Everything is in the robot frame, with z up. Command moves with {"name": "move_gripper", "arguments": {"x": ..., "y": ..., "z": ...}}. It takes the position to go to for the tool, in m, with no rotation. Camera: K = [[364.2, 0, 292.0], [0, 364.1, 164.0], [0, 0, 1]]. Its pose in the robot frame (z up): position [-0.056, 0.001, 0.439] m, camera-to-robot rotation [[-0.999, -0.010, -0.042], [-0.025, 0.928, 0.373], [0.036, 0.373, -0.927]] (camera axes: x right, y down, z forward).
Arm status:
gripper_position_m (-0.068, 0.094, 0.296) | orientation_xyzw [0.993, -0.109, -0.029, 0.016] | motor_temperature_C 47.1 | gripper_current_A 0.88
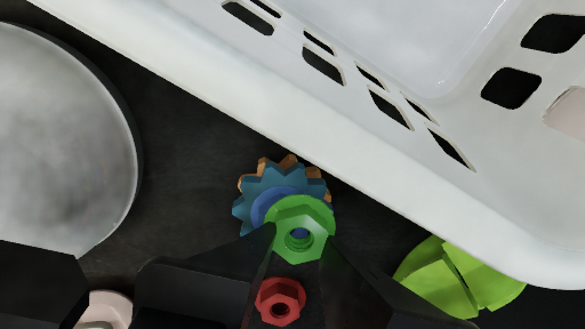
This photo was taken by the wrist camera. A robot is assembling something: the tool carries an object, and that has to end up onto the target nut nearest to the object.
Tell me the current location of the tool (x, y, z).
(-0.068, 0.094, 0.296)
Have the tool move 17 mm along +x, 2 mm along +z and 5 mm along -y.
{"name": "move_gripper", "arguments": {"x": -0.051, "y": 0.089, "z": 0.298}}
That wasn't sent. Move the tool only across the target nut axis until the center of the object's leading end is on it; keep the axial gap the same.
{"name": "move_gripper", "arguments": {"x": -0.060, "y": 0.098, "z": 0.296}}
